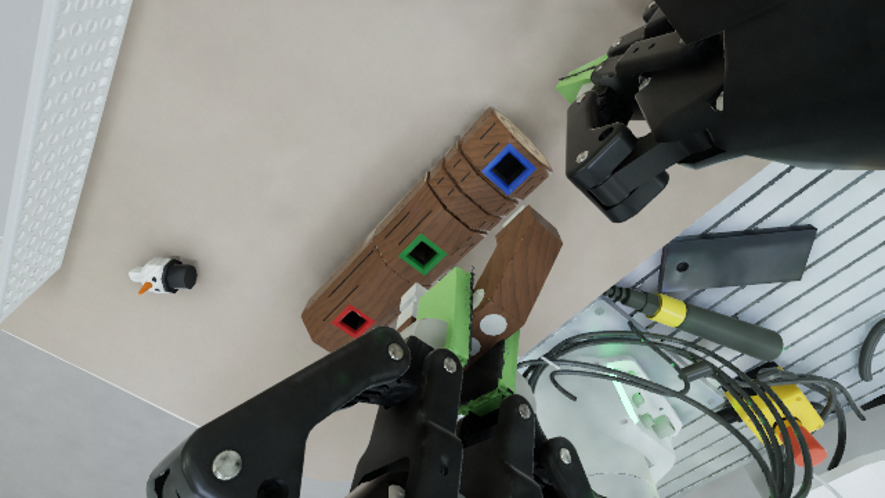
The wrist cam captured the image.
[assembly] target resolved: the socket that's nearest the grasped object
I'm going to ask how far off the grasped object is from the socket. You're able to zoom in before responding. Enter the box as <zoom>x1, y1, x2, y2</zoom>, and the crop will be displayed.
<zoom>330, 210, 480, 360</zoom>
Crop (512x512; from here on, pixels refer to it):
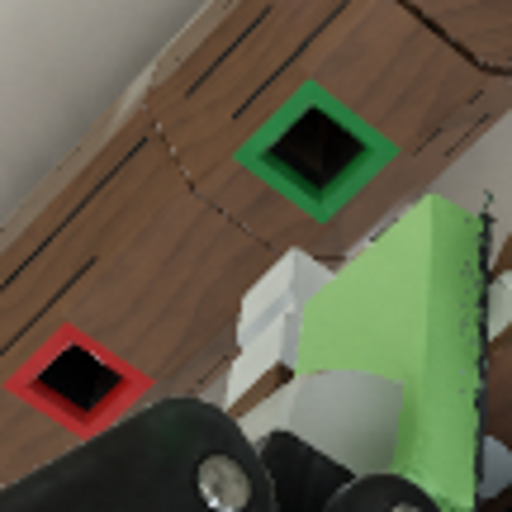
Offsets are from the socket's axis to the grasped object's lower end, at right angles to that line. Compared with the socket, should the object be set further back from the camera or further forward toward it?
Further back
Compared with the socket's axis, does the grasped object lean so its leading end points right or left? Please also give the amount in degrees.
0°
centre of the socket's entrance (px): (316, 153)
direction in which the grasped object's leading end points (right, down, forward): [0.02, -0.49, 0.87]
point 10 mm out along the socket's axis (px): (312, 183)
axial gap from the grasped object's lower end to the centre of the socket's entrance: 41.1 mm
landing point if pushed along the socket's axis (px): (318, 143)
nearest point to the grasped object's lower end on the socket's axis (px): (299, 292)
